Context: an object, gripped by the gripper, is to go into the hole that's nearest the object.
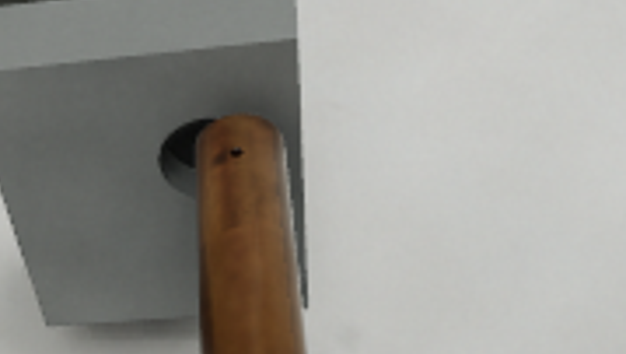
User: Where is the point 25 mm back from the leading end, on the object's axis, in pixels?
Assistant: x=244, y=217
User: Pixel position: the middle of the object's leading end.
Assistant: x=238, y=140
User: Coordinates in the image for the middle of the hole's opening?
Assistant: x=213, y=161
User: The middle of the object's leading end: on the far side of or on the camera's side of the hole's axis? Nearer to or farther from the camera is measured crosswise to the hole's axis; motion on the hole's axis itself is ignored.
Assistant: camera's side
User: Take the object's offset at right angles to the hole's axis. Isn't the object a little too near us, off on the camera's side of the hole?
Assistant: Yes
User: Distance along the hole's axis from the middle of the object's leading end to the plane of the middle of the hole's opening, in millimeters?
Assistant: 2 mm
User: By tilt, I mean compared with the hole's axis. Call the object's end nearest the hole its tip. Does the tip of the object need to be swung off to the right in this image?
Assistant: Yes.
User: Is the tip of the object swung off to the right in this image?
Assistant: No.
